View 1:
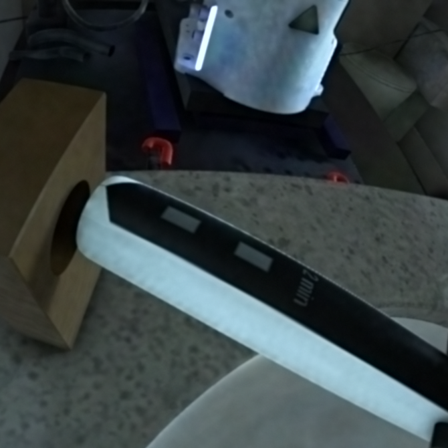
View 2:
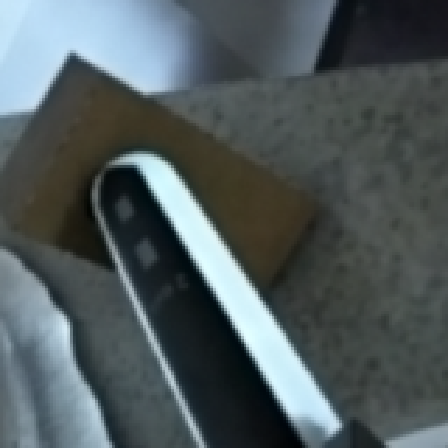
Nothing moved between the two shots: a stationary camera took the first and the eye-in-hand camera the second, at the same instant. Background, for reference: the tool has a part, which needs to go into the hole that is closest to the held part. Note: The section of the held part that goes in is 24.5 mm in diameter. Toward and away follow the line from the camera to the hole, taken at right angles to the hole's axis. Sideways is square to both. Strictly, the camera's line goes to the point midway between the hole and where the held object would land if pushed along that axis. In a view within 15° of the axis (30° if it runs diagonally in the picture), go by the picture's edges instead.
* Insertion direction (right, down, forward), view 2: [-0.44, -0.39, 0.81]
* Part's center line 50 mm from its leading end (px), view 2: (194, 302)
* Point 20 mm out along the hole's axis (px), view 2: (163, 225)

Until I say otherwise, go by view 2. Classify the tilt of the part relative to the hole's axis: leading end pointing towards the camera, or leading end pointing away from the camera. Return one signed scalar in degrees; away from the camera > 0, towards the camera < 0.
2

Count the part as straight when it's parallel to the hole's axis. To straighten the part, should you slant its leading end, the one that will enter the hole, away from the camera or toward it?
toward
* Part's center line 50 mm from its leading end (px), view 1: (271, 299)
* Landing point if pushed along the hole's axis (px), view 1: (74, 207)

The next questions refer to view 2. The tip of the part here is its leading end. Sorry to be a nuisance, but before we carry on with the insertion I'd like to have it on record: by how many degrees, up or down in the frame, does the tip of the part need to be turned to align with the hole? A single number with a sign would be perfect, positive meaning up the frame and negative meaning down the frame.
-12°
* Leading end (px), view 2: (133, 187)
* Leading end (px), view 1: (99, 214)

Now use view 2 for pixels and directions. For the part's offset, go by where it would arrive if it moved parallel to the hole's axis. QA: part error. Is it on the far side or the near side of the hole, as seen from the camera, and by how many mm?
Near side, 6.4 mm

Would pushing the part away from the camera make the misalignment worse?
No
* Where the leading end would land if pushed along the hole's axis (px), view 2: (122, 177)
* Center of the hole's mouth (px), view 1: (71, 228)
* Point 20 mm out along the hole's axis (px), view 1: (139, 248)
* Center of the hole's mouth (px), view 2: (130, 195)
